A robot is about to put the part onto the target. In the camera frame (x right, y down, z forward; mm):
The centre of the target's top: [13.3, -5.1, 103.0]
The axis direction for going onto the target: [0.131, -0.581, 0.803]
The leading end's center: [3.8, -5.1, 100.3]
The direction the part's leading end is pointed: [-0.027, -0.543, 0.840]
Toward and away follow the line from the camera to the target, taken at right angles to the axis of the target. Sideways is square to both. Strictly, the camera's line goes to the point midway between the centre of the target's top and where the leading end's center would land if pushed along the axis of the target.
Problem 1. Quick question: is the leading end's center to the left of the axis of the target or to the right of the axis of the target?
Left
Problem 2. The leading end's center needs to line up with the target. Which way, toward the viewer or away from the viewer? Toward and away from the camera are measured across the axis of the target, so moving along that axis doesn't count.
Away
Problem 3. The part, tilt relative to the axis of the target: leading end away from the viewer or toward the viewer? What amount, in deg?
3° away
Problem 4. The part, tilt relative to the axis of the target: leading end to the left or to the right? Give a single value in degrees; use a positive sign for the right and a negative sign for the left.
-9
